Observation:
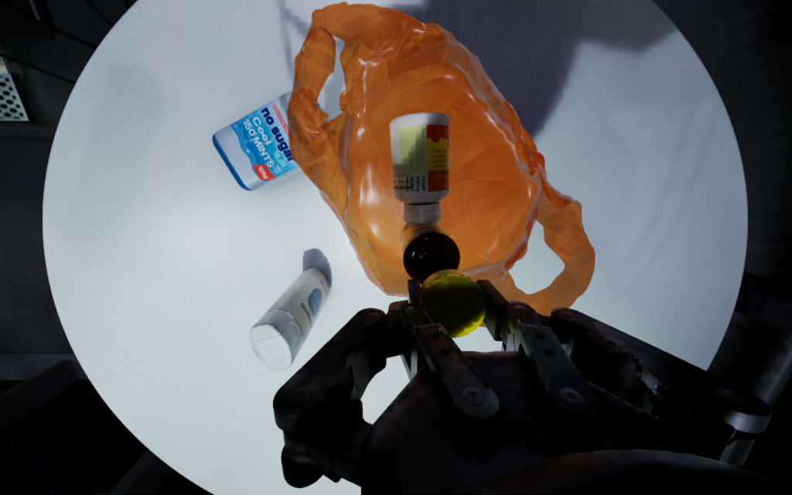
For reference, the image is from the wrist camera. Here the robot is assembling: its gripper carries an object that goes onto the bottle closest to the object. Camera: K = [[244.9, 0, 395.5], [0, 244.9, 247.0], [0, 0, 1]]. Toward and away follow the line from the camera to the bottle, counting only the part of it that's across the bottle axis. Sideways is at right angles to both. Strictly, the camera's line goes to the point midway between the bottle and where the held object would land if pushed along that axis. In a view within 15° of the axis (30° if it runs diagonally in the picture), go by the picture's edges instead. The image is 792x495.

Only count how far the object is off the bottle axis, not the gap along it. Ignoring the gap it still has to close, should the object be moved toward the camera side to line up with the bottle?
Yes
